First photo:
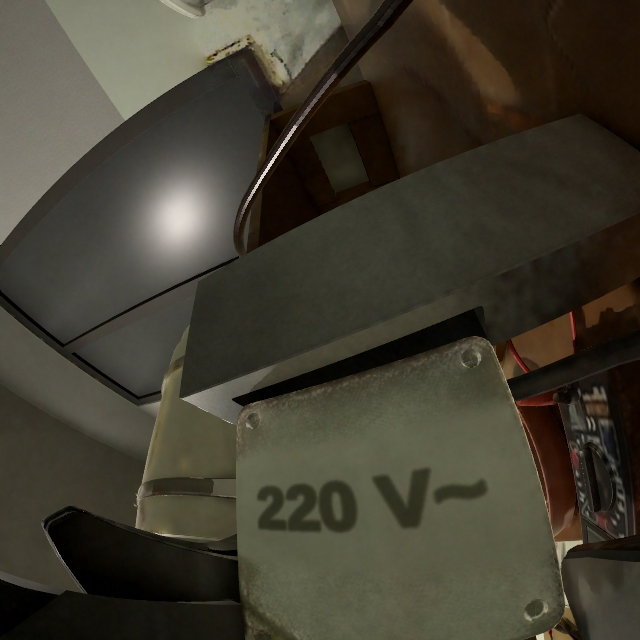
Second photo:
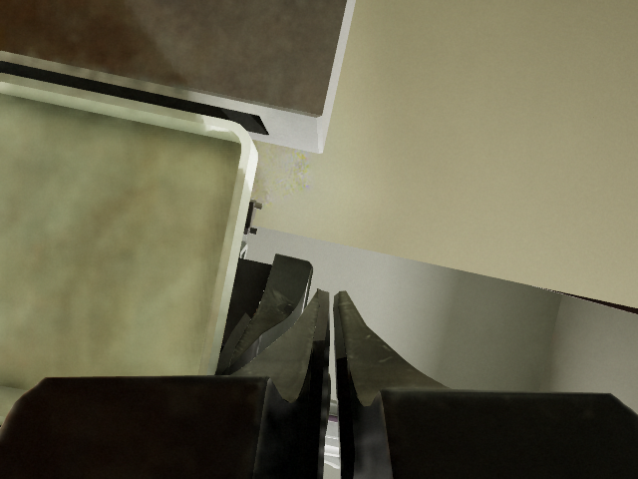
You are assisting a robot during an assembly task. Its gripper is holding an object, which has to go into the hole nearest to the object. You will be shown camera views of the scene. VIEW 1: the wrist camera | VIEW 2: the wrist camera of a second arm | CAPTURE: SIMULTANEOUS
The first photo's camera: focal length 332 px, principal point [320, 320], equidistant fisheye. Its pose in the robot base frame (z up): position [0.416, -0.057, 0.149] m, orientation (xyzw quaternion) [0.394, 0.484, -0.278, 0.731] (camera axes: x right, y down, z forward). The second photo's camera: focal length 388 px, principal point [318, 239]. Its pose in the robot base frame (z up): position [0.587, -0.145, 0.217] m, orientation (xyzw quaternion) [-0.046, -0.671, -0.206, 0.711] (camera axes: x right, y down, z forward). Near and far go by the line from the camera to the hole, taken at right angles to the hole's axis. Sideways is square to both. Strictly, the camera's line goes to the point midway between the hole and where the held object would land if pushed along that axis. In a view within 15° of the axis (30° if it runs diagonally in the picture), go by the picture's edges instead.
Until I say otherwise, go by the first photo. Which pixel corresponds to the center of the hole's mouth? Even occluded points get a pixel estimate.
[355, 372]
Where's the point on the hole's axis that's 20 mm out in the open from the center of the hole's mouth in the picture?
[366, 433]
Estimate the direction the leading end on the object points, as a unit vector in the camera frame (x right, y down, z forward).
[-0.09, -0.78, 0.63]
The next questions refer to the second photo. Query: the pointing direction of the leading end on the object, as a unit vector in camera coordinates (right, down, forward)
[0.19, -0.98, -0.01]
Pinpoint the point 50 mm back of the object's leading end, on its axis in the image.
[61, 297]
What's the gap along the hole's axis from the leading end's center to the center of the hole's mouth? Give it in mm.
2.9 mm
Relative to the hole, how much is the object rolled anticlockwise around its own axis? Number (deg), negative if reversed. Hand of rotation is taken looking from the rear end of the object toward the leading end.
-3
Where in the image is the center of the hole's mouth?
[106, 92]
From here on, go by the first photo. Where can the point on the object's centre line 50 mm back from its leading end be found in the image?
[384, 552]
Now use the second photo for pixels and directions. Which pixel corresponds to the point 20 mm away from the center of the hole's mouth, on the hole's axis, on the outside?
[90, 169]
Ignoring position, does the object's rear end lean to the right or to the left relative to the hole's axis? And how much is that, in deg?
Right, 1 degree
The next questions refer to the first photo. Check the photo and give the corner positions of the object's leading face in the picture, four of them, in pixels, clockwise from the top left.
[240, 404], [479, 330], [480, 356], [264, 419]
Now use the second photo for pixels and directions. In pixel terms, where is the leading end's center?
[99, 100]
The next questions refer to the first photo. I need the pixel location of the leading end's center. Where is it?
[358, 383]
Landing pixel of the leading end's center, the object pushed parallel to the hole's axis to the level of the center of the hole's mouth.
[357, 375]
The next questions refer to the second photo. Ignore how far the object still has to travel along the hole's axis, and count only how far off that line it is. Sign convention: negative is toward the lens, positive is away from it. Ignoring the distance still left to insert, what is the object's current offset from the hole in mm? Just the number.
-2.2
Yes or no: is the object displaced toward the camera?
Yes
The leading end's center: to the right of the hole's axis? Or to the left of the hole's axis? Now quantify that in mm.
Left, 1.1 mm
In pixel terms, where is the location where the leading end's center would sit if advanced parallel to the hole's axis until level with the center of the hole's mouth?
[102, 89]
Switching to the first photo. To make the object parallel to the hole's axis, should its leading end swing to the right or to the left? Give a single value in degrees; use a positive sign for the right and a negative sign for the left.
-1
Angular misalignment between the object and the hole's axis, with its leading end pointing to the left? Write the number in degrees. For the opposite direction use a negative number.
-1
